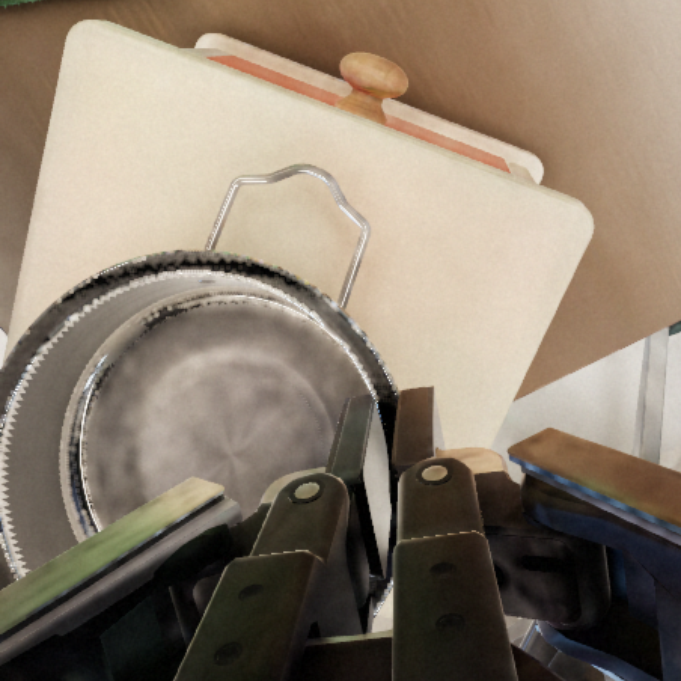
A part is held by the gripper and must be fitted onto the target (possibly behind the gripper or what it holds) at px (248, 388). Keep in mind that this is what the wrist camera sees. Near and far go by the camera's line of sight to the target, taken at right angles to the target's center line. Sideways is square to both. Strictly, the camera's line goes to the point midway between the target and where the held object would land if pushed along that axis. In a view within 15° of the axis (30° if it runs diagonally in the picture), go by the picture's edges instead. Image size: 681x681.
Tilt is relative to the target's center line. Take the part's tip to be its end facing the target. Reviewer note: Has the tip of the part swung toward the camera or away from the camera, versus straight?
The tip has swung 19.6° away from the camera.

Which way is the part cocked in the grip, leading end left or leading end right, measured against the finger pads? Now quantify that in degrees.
0.4° left

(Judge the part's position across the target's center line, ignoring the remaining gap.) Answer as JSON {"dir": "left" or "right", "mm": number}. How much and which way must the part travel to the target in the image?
{"dir": "left", "mm": 5}

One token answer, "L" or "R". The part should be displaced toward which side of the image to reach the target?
L

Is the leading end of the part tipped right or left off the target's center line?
Right

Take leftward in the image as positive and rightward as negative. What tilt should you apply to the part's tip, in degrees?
12.2°
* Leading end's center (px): [231, 455]
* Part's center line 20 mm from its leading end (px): [204, 468]
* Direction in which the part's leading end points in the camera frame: [0.10, 0.06, 0.99]
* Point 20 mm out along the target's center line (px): [228, 421]
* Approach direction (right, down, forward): [0.09, -0.33, 0.94]
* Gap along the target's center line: 32 mm
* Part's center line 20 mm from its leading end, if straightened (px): [206, 501]
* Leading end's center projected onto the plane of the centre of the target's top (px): [263, 397]
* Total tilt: 23.0°
